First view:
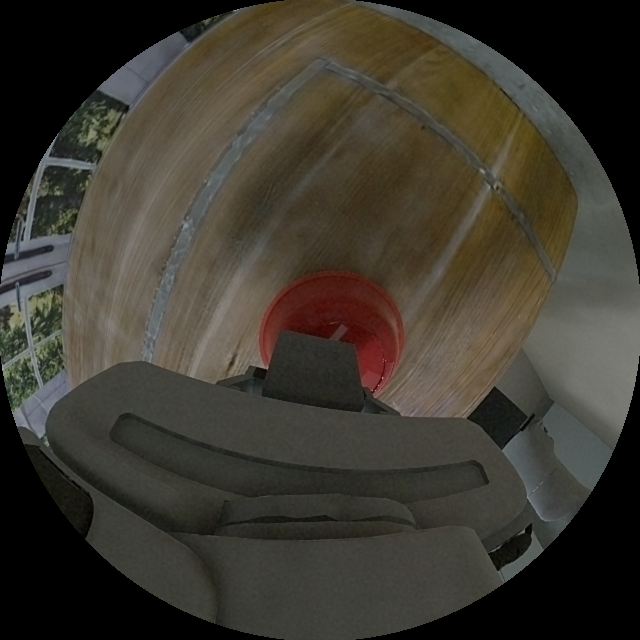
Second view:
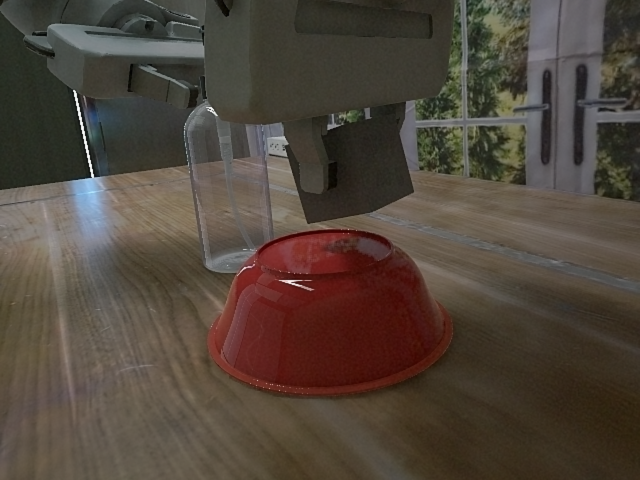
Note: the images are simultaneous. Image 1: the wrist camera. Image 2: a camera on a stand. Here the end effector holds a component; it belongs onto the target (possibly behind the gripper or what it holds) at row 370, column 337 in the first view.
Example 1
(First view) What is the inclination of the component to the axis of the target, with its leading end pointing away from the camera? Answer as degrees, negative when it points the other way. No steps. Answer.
-14
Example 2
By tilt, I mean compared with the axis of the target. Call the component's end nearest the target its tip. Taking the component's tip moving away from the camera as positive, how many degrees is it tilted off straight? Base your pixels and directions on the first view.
-14°
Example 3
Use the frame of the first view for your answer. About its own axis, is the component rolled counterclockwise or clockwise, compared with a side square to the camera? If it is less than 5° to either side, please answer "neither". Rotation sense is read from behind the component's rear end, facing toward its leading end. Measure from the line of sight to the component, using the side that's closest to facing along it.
clockwise
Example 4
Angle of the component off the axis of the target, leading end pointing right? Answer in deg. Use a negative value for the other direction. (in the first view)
3
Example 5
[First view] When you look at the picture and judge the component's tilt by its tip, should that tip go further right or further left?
The tip should go further left.
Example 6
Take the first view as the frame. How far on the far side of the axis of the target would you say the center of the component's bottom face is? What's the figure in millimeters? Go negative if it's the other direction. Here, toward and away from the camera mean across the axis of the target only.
-19.9
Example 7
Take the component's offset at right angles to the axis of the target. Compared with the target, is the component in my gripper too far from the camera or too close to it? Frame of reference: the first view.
It's too close to the camera.
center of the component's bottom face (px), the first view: [310, 364]
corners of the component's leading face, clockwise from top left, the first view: [279, 328], [355, 344], [334, 392], [271, 380]
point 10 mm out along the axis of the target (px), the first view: [337, 376]
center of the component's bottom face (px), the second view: [361, 208]
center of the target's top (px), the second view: [324, 249]
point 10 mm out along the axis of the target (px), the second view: [323, 235]
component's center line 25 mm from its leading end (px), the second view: [351, 171]
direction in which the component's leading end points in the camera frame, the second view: [0.28, 0.95, 0.15]
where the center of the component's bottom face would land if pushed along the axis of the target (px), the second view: [362, 241]
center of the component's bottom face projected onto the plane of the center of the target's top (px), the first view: [310, 351]
